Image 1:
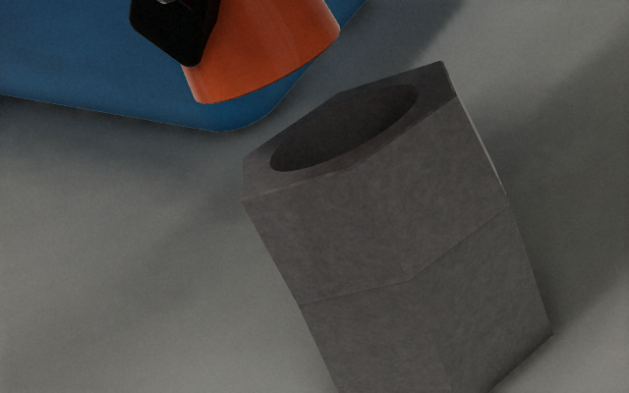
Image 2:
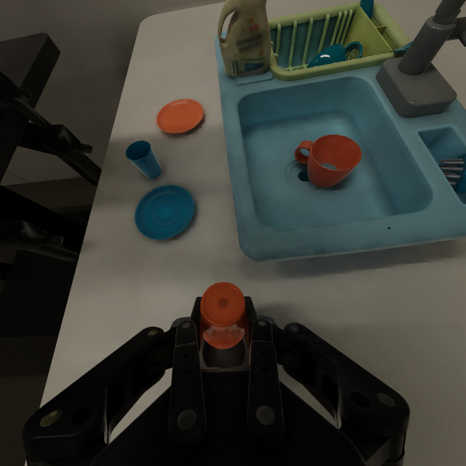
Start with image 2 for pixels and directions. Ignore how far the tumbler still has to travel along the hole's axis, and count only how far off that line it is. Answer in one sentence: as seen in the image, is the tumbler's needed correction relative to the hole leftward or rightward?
Its needed correction is rightward.
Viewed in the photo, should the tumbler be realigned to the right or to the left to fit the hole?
Right
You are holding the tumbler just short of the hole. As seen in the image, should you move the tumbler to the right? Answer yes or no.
Yes
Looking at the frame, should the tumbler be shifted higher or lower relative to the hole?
Lower
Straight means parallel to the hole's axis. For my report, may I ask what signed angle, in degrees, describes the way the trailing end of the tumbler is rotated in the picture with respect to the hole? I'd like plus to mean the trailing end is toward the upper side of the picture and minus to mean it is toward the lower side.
-2°
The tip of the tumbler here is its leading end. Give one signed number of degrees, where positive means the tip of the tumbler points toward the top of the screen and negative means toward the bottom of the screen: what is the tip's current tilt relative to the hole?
2
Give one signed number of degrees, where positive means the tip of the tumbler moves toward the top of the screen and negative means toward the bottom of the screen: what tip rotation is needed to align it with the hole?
-2
